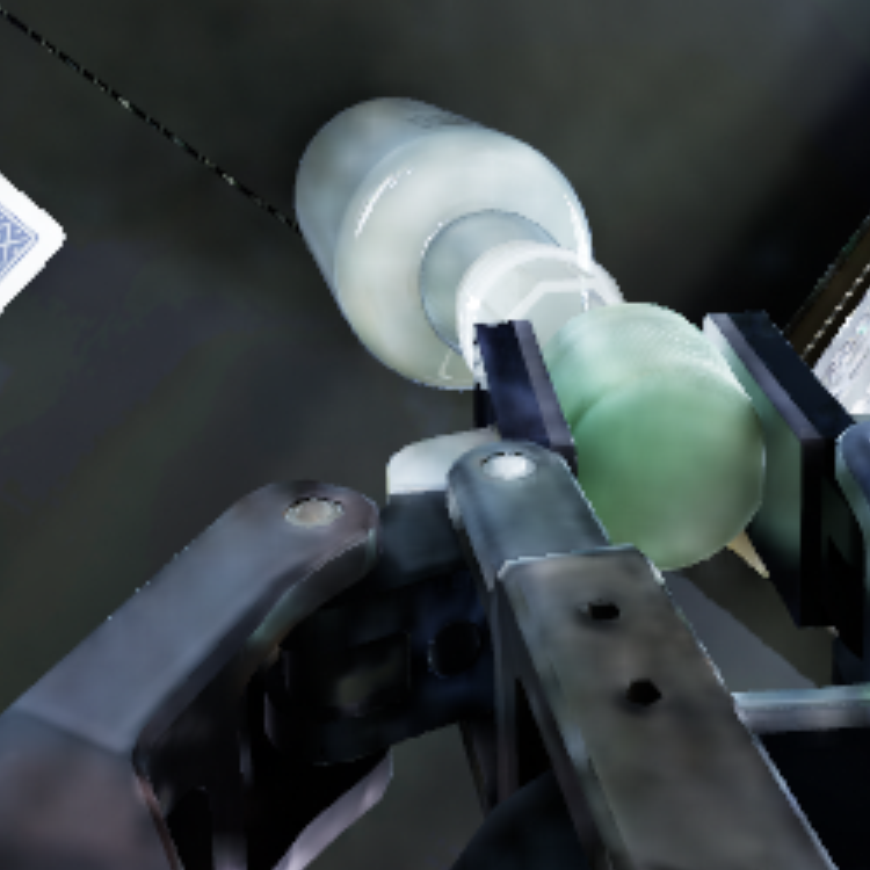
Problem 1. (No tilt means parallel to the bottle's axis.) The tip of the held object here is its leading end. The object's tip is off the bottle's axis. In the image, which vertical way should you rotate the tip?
Down

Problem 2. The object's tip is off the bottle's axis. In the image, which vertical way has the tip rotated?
Up

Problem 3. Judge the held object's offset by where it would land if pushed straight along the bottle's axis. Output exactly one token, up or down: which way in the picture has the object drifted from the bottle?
down

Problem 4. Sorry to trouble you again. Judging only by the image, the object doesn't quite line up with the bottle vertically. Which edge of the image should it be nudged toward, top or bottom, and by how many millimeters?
Top, 3 mm

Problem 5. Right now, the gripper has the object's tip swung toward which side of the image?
Right

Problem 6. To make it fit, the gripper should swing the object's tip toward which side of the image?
Left

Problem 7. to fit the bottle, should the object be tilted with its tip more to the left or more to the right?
left

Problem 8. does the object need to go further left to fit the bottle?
yes

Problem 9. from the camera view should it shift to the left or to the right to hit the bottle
to the left

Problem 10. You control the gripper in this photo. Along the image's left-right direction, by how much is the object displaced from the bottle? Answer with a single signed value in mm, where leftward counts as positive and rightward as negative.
-4 mm
